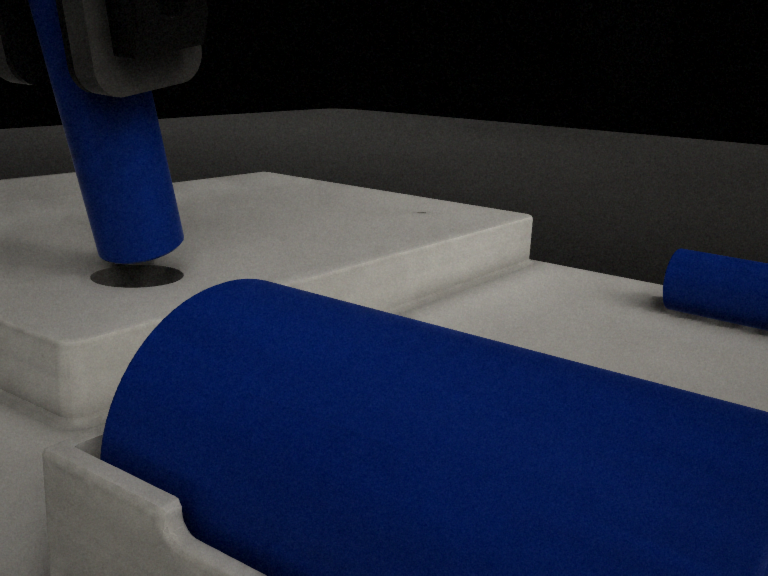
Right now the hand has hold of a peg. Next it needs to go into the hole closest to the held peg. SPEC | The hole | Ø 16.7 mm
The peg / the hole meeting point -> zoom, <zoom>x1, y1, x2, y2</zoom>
<zoom>0, 60, 290, 350</zoom>
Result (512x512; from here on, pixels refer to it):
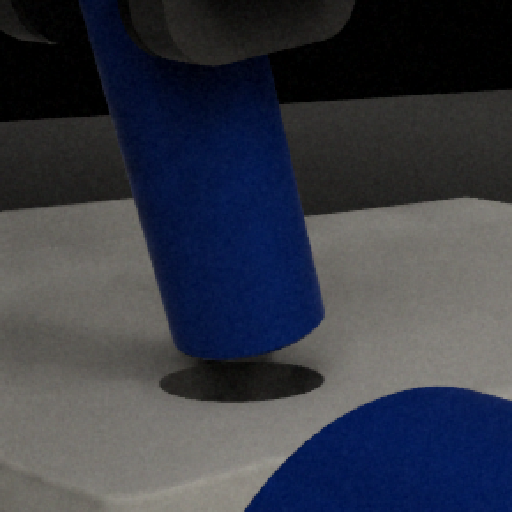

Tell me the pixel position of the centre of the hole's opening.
(242, 379)

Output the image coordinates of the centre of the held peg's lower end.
(250, 329)

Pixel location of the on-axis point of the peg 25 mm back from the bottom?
(194, 102)

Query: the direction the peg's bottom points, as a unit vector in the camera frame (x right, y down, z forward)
[0.10, 0.88, 0.46]

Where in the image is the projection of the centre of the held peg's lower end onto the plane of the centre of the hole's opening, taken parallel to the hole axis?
(252, 376)

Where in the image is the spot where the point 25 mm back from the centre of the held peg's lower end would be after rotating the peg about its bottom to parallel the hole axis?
(243, 91)

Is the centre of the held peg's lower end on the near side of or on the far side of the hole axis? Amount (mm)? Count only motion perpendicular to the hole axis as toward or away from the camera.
far side, 1.2 mm

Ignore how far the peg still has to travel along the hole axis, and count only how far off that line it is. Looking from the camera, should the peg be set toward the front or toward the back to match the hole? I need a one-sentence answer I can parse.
It should be set toward the front.

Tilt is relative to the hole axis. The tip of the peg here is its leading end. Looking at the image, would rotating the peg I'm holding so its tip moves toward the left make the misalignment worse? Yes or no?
No

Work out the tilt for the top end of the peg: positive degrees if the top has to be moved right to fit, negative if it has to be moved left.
+11°

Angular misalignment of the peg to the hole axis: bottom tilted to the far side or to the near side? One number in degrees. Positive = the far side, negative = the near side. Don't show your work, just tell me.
+10

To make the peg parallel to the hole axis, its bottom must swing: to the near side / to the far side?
near side
